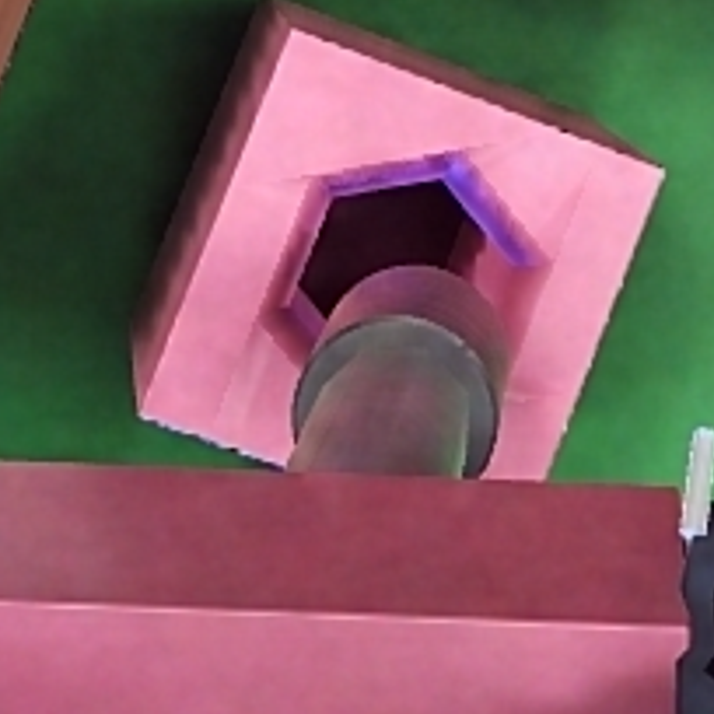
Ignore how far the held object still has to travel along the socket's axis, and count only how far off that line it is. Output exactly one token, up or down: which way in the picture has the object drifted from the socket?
down
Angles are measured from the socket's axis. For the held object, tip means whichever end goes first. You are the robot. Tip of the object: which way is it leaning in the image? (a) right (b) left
a
